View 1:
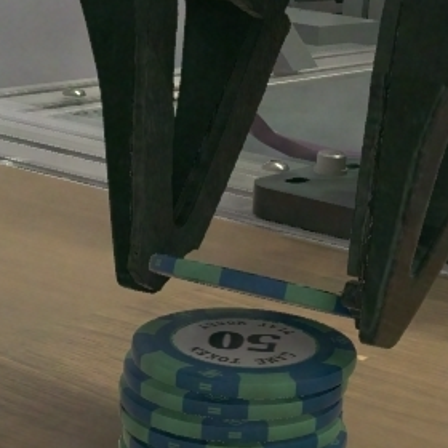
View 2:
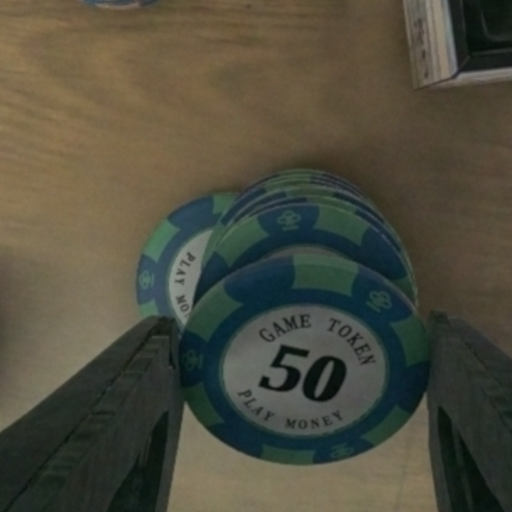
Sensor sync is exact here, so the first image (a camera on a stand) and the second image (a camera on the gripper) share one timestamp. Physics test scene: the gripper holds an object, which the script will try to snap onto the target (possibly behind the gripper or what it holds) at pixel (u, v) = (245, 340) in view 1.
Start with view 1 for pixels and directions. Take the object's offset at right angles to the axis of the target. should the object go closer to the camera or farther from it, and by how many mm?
closer to the camera, 3.4 mm
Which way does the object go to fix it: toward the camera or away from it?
Toward the camera, 3.4 mm.
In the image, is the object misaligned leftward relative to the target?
No
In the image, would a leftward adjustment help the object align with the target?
Yes
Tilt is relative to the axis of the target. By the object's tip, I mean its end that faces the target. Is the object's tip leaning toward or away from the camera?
It's leaning toward the camera.
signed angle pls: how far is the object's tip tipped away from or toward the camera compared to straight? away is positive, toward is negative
-18°
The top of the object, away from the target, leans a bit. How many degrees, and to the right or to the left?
9° to the right
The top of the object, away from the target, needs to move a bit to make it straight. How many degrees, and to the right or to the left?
9° to the left
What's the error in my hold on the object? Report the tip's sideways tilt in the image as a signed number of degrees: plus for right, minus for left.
-9°
